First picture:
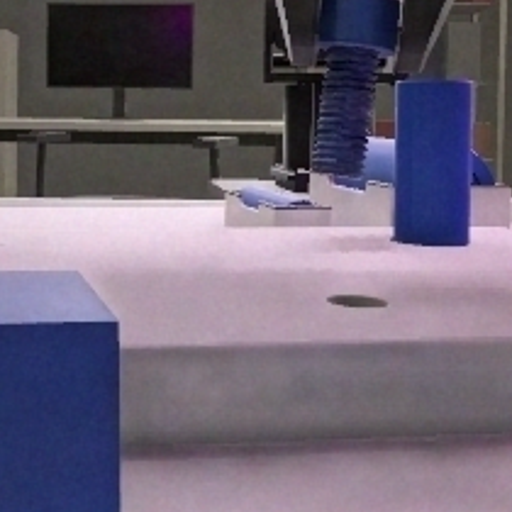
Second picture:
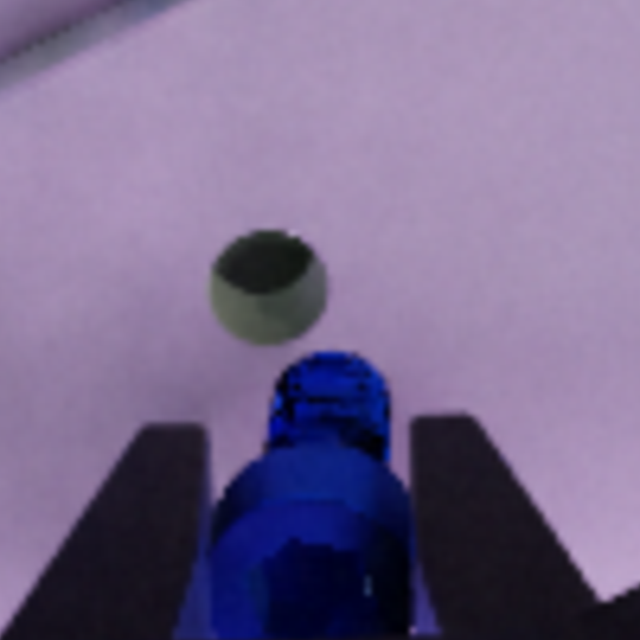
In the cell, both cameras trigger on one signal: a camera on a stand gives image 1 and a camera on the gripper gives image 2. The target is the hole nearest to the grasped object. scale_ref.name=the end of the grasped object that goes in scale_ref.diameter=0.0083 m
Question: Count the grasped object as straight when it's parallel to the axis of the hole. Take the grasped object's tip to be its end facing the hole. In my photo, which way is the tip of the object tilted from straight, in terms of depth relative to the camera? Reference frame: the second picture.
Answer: Toward the camera
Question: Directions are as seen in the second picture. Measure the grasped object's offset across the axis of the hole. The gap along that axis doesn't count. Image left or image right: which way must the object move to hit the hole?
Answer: Image left
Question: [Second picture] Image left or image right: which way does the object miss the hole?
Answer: Image right
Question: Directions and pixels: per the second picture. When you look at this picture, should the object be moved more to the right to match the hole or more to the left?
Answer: left
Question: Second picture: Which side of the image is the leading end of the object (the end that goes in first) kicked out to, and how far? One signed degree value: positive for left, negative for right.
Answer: -8°
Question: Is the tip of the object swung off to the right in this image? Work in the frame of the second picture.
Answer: Yes.
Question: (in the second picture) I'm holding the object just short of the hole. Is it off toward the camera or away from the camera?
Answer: It's off away from the camera.
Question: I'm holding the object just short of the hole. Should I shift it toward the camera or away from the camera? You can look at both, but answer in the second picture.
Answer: I should shift it toward the camera.
